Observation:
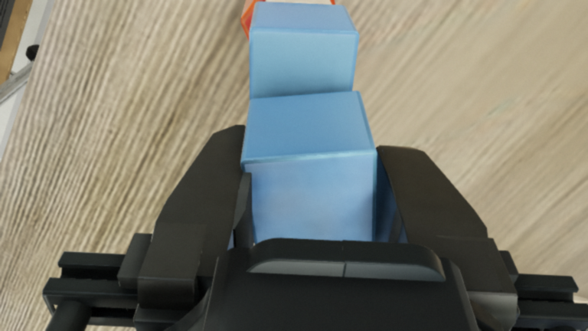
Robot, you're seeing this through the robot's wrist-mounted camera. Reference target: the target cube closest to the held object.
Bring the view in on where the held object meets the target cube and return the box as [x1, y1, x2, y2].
[160, 0, 490, 330]
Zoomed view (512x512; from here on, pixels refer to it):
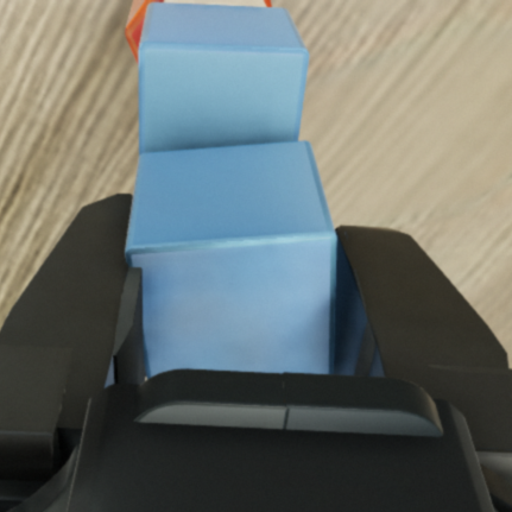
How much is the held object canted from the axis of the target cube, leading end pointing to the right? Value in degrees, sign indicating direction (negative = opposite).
1.2
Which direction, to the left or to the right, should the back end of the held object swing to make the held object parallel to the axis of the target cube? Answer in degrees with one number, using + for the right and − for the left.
1.2
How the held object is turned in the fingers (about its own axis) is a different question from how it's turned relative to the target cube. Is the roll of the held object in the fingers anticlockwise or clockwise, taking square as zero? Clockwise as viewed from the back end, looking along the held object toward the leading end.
anticlockwise
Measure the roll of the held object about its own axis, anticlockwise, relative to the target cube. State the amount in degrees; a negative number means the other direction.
7.1
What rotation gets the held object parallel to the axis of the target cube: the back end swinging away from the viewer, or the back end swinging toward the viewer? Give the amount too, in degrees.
toward, 3.6°
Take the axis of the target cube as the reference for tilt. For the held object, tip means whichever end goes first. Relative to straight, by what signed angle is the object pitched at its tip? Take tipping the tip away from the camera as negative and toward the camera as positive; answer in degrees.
+3.6°
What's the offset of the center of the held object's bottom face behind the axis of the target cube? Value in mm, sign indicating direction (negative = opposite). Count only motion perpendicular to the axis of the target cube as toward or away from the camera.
16
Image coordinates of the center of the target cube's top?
[219, 130]
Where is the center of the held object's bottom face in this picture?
[230, 218]
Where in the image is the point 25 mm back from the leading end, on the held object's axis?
[235, 307]
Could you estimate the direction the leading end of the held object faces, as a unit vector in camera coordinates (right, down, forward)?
[-0.01, -0.59, 0.81]
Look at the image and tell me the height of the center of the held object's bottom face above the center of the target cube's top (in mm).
4 mm
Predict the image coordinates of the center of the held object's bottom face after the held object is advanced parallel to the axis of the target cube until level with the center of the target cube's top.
[229, 209]
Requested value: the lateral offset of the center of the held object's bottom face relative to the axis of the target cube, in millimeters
16 mm
